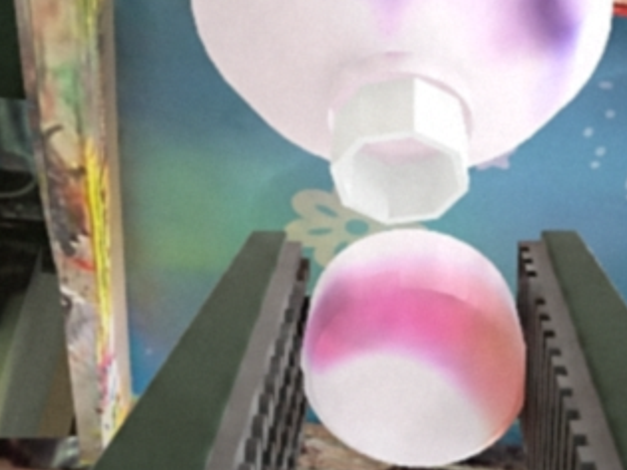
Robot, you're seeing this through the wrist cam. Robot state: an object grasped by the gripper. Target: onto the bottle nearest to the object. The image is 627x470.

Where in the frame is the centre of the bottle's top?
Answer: x=399, y=179
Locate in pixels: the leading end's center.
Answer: x=413, y=322
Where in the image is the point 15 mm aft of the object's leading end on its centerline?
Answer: x=413, y=376
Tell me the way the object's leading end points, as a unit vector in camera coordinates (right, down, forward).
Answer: [0.03, -0.33, 0.94]
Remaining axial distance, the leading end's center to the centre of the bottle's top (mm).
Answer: 34 mm
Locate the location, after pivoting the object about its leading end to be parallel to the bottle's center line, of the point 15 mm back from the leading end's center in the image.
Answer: x=412, y=422
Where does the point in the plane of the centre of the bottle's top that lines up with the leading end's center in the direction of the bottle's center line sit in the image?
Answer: x=415, y=140
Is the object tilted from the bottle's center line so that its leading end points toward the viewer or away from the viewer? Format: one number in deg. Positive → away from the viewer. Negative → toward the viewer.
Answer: +30
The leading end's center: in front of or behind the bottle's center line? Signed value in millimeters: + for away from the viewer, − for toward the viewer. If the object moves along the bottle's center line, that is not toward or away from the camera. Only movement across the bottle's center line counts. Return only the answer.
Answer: -9
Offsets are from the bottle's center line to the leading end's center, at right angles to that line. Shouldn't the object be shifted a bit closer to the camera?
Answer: No
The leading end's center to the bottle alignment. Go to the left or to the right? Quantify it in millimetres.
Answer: left, 2 mm
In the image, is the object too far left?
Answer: No
